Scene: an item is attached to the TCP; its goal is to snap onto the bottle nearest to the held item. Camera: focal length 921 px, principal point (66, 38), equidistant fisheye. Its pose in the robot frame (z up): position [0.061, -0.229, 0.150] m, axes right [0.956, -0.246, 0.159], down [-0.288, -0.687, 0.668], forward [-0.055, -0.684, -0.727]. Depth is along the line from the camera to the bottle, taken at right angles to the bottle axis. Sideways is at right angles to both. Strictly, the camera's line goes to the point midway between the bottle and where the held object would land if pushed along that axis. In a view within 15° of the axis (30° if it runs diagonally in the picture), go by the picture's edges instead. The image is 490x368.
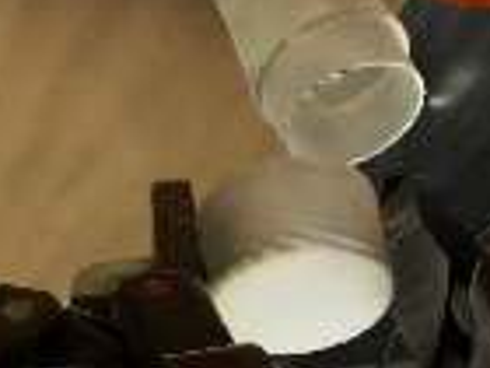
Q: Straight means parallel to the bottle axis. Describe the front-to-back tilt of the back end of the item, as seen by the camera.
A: Leaning toward the camera

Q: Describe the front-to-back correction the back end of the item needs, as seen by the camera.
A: Leaning away from the camera

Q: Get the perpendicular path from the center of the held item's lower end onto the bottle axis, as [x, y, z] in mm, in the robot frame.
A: [19.2, 1.0, 0.0]

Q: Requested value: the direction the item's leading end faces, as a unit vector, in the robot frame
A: [0.17, -0.08, -0.98]

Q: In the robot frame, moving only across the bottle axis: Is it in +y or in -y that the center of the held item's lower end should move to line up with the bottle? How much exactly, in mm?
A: +y, 1.0 mm

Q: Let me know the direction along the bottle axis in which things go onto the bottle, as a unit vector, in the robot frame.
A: [0.00, 0.00, -1.00]

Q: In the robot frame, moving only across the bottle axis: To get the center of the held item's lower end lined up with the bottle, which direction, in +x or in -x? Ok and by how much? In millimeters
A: +x, 19.2 mm

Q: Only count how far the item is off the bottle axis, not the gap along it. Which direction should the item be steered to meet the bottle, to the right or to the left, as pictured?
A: It should be steered to the right.

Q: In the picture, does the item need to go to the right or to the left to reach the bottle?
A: It needs to go to the right.

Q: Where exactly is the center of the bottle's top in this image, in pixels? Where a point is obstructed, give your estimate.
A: (355, 118)

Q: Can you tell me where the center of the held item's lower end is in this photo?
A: (286, 216)

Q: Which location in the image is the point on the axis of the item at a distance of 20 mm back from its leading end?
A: (301, 309)

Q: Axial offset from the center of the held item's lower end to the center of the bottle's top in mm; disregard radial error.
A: 15.5 mm

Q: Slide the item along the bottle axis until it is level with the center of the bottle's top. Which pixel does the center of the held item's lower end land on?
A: (261, 151)
